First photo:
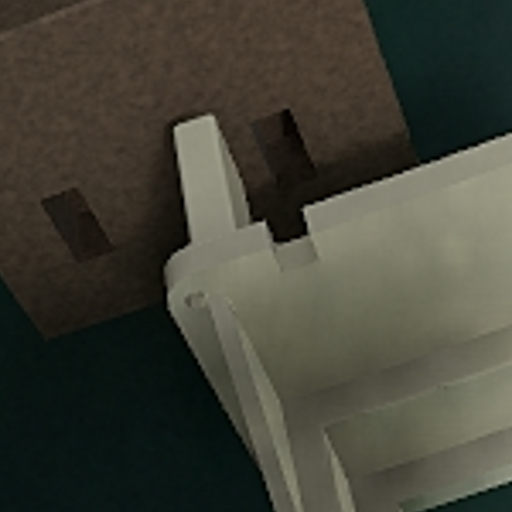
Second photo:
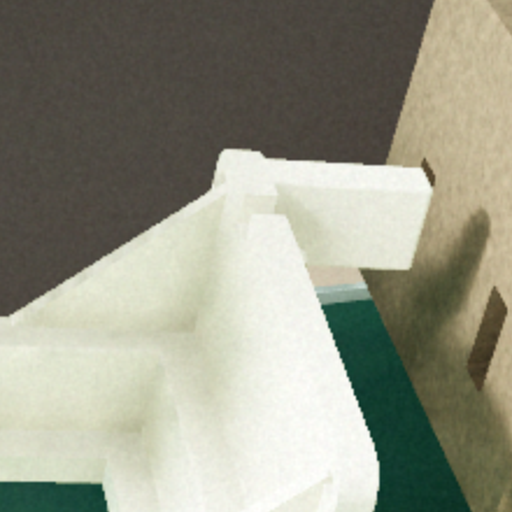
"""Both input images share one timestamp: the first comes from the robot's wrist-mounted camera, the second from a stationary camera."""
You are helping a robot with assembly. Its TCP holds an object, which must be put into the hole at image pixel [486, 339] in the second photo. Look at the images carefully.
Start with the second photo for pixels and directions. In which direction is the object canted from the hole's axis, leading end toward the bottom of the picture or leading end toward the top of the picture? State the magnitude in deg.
up, 1°
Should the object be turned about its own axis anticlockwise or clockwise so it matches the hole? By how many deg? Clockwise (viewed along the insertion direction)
anticlockwise, 2°
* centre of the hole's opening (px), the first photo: [284, 150]
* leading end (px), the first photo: [208, 154]
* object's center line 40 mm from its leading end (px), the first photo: [259, 426]
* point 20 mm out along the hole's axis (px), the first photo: [314, 253]
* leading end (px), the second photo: [417, 219]
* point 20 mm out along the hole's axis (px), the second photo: [331, 330]
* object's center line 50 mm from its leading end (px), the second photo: [4, 198]
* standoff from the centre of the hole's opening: 10 mm
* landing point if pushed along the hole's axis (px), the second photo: [493, 225]
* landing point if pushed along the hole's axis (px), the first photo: [198, 106]
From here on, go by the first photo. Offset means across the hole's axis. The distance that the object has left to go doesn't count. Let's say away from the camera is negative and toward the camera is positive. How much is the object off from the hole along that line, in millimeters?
+10 mm
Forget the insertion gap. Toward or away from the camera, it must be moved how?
Away from the camera
